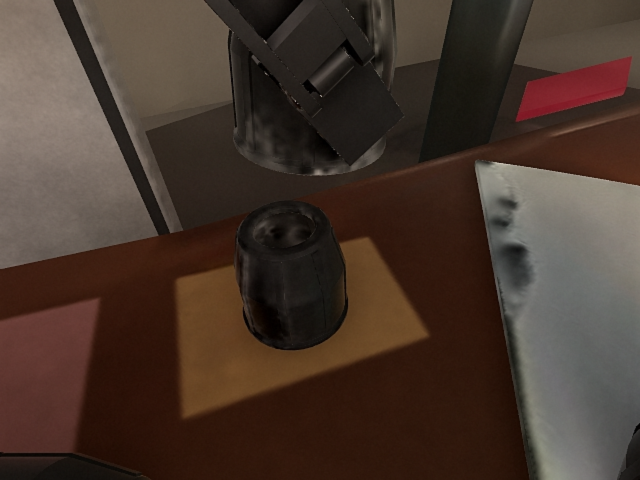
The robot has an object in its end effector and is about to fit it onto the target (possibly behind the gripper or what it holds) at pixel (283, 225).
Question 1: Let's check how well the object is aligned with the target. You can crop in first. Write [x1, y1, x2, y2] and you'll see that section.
[190, 90, 440, 340]
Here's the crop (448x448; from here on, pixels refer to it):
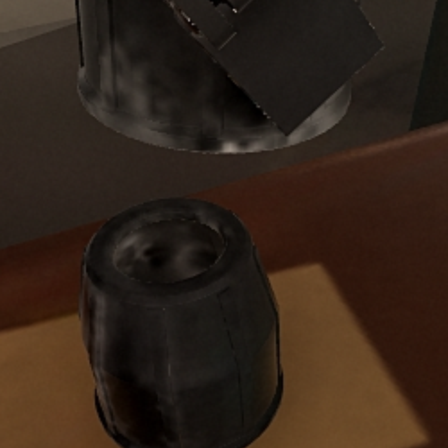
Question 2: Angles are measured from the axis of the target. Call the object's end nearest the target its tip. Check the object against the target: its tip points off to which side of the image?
Left
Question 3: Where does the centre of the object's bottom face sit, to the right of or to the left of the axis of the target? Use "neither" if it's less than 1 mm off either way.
right
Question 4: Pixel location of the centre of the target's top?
(167, 242)
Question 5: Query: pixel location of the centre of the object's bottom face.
(215, 87)
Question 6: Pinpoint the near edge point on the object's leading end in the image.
(229, 155)
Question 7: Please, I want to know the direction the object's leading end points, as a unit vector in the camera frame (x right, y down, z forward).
[-0.05, 0.77, 0.63]
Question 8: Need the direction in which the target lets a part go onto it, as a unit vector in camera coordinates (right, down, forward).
[0.06, 0.75, 0.65]
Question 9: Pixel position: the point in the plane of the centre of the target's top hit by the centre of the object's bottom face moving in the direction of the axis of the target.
(227, 234)
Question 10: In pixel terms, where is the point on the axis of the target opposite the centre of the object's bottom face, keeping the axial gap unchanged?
(144, 94)
